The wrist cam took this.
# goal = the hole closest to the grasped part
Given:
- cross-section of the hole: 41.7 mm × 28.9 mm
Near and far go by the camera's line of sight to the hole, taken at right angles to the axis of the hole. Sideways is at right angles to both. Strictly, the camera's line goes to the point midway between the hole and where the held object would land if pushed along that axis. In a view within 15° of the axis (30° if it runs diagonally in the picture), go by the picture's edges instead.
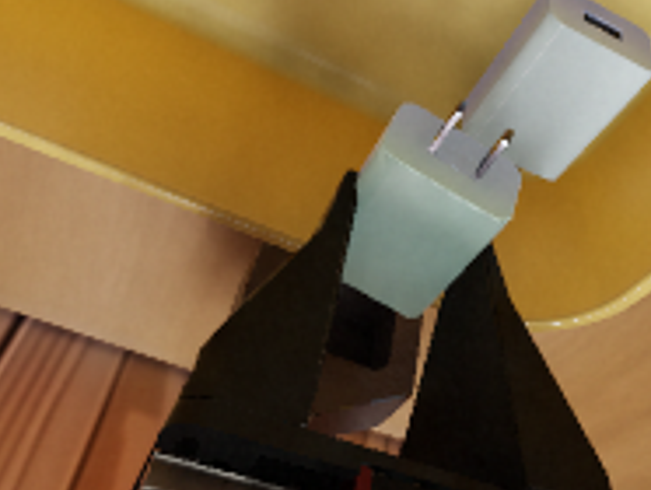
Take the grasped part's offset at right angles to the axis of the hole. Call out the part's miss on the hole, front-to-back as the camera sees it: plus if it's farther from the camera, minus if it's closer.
-5 mm
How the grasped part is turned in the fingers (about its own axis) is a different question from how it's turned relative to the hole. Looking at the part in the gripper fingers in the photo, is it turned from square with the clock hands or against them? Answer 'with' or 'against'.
with
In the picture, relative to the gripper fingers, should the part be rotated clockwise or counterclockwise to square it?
It should be rotated counterclockwise.
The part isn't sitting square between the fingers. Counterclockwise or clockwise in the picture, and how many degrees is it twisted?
Clockwise, 11°
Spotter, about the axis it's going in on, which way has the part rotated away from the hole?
Clockwise
